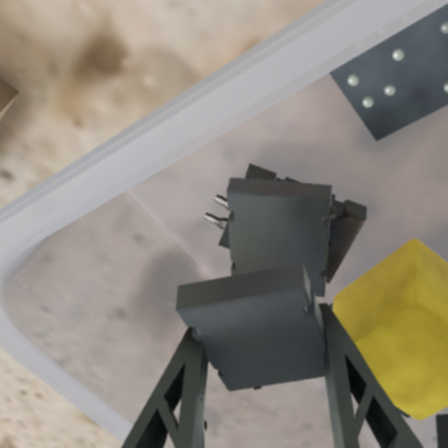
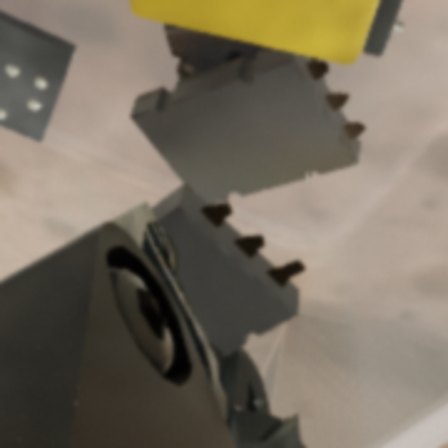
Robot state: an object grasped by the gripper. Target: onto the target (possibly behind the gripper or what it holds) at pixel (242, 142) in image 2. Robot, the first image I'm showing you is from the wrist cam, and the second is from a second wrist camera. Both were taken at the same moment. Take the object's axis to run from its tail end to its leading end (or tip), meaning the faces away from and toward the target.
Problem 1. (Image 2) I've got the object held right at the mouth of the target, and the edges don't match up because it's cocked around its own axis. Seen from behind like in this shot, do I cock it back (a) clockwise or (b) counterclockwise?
a

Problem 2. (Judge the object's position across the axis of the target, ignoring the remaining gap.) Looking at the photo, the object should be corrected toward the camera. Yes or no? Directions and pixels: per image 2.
Yes

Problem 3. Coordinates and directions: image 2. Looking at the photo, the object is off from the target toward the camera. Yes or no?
No

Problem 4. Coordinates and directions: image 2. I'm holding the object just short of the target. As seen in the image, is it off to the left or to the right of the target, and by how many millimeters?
To the left, 4.5 mm

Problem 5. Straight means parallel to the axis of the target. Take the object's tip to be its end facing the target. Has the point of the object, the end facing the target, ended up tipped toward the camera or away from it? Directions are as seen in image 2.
Away from it

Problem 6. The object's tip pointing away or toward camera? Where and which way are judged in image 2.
away
